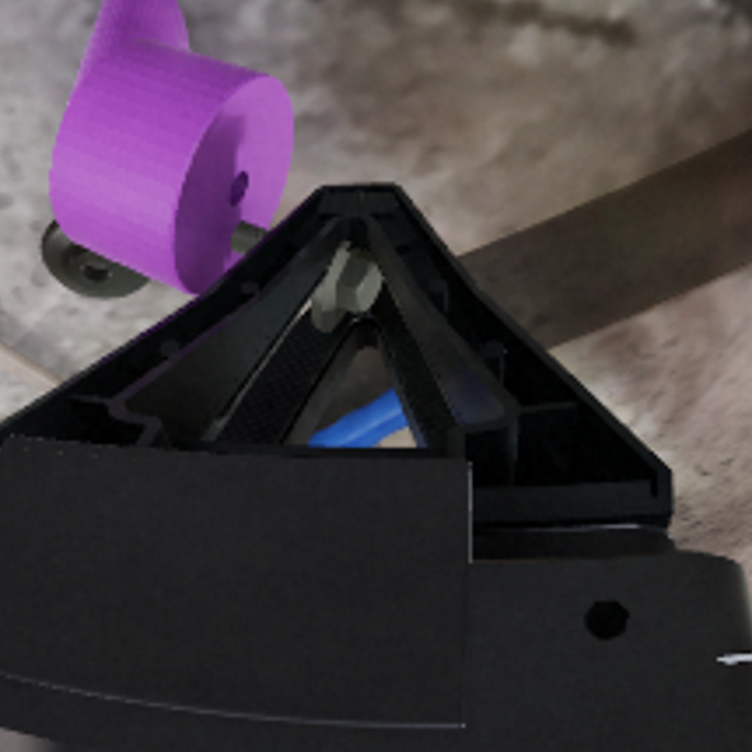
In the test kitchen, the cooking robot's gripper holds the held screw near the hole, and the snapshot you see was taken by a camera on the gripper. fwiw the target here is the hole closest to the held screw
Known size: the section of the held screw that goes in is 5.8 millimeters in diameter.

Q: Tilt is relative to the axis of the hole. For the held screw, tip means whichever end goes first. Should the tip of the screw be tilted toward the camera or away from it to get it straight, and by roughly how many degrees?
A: Toward the camera, 5°
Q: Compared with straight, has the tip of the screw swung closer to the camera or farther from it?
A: farther
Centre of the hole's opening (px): (239, 188)
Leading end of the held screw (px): (236, 234)
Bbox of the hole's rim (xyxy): [228, 170, 248, 206]
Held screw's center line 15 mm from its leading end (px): (309, 262)
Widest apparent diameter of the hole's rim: 37 px
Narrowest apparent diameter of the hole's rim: 16 px
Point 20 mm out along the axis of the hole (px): (340, 225)
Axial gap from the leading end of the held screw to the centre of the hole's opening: 2.8 mm
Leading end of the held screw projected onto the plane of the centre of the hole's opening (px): (222, 229)
